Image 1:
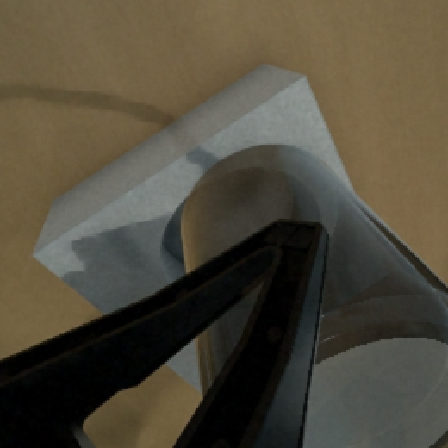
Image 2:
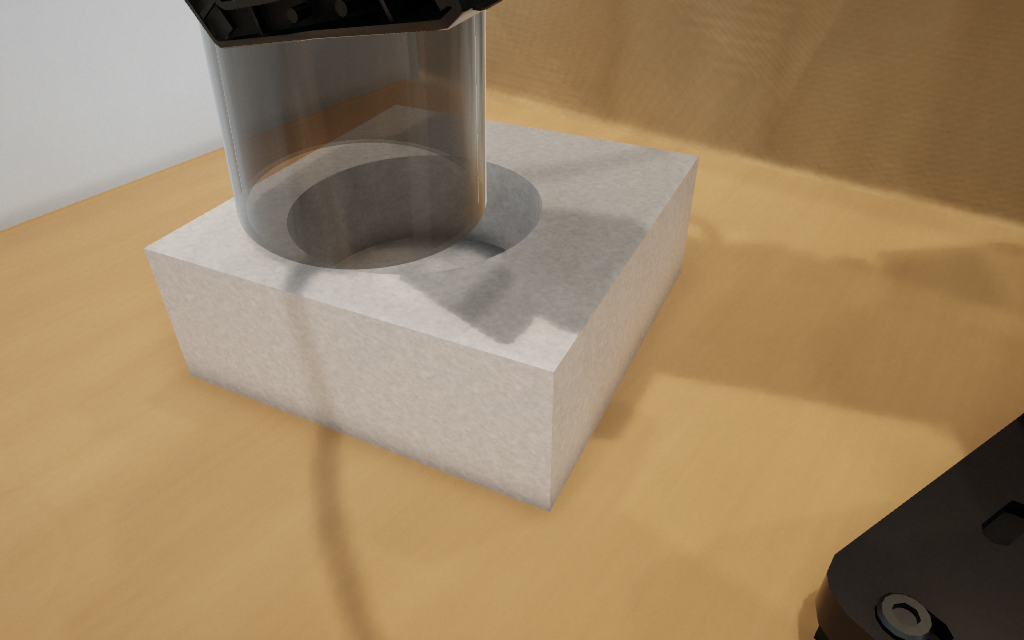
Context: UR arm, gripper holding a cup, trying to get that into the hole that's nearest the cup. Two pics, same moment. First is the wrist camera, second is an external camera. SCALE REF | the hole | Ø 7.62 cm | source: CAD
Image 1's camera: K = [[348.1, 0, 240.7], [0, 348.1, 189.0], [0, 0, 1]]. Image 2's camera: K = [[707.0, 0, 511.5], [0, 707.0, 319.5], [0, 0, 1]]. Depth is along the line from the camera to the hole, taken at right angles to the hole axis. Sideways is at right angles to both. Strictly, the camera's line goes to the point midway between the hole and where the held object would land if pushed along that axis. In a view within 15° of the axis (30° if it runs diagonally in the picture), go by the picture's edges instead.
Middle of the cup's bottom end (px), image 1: (265, 223)
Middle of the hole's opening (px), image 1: (246, 245)
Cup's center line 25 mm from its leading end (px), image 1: (282, 258)
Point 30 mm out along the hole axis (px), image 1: (270, 289)
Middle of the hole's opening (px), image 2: (416, 206)
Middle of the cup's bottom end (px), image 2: (365, 196)
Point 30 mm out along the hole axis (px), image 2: (406, 109)
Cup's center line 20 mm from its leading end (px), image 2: (358, 134)
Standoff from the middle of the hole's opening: 4.3 mm
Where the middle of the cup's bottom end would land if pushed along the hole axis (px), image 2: (367, 209)
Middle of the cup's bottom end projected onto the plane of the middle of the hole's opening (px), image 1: (261, 218)

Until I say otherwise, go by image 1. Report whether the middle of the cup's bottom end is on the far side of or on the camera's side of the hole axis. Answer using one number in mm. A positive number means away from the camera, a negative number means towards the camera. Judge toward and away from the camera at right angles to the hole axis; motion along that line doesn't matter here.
-8.2

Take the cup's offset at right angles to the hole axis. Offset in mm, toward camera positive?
8.2 mm

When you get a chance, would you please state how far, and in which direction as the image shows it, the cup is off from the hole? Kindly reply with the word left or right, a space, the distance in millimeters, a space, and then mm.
right 12.3 mm

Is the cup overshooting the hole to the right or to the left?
right

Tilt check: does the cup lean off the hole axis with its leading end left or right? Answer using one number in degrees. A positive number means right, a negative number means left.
5

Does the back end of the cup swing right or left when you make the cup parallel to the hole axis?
Right
